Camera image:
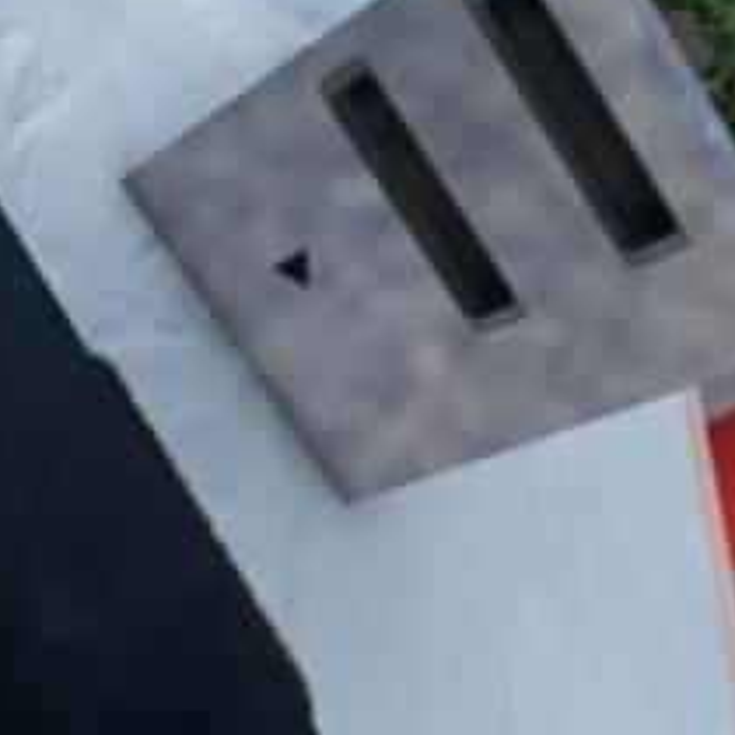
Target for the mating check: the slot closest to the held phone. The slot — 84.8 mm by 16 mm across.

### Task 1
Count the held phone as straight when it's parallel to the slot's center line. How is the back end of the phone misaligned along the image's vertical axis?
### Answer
Tilted up
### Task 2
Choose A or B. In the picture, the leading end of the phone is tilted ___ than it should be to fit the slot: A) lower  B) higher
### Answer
A
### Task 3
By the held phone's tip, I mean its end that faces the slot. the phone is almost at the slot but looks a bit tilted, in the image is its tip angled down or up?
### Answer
its tip is angled down.
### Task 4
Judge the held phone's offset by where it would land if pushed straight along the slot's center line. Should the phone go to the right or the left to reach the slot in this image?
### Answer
The right
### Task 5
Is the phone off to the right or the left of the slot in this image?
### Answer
The left
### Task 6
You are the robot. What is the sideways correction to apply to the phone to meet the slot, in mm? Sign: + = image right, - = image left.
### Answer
+1.6 mm
